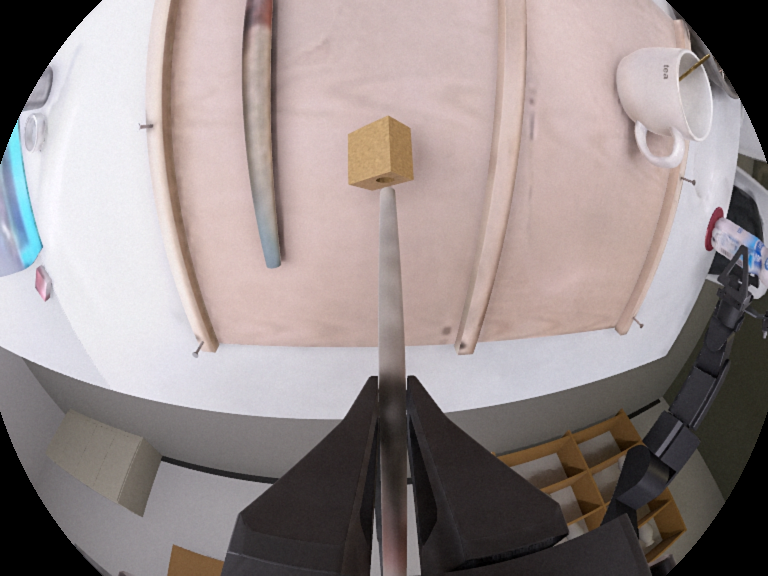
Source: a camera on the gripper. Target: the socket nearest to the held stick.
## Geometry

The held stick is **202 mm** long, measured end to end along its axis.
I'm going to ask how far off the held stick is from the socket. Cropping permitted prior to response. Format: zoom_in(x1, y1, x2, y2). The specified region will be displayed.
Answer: zoom_in(350, 150, 450, 250)
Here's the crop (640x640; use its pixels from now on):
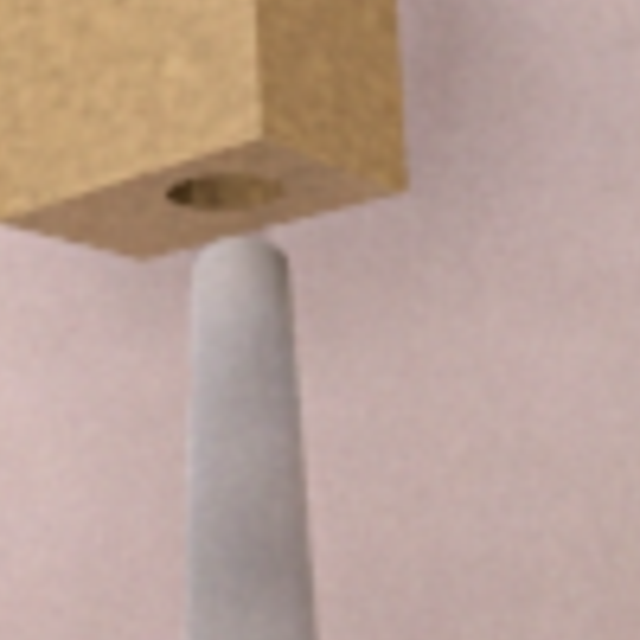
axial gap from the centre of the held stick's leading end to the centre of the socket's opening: 6.7 mm
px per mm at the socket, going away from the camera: 3.7
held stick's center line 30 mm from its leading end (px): (250,581)
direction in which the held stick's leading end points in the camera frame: [-0.02, -0.93, 0.36]
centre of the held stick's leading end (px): (240,269)
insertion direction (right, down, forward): [-0.03, -1.00, -0.08]
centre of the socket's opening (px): (225,192)
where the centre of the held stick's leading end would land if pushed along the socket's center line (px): (238,192)
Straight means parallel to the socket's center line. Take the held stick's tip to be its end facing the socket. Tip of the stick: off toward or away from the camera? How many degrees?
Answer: Away, 25.5°
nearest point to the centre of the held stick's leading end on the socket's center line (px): (228,269)
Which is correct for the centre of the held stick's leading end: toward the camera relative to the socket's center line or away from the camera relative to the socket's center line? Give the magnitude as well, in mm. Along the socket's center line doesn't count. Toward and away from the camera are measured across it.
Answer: 0.0 mm
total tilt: 25.5 deg
